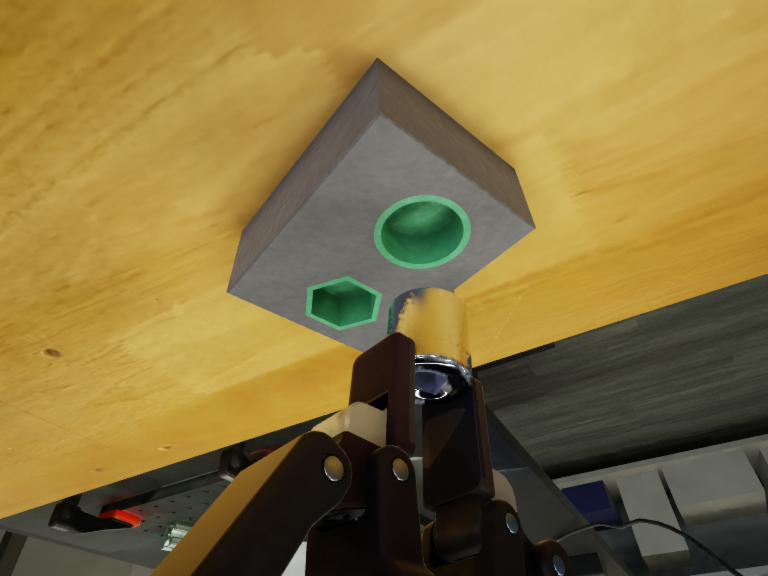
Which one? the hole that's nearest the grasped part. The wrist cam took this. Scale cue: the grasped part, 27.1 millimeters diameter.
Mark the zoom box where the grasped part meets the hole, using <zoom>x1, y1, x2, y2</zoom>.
<zoom>280, 120, 590, 430</zoom>
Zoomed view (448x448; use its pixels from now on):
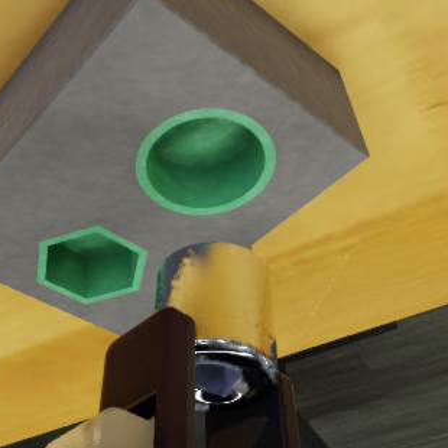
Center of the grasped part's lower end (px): (214, 279)
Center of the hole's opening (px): (205, 165)
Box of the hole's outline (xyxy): [146, 117, 265, 207]
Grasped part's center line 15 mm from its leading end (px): (213, 331)
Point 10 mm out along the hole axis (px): (208, 192)
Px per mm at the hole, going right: 3.9
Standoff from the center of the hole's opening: 32 mm
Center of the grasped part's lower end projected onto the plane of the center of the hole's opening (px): (204, 186)
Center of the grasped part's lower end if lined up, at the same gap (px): (216, 259)
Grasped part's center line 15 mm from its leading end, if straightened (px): (220, 332)

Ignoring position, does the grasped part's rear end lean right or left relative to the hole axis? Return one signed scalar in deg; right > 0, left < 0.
-6

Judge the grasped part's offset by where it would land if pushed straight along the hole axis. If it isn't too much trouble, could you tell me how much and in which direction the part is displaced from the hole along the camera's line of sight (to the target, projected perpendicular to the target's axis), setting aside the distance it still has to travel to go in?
7 mm away from the camera

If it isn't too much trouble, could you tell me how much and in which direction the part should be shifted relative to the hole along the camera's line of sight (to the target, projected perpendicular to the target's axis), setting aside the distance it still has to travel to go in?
7 mm toward the camera
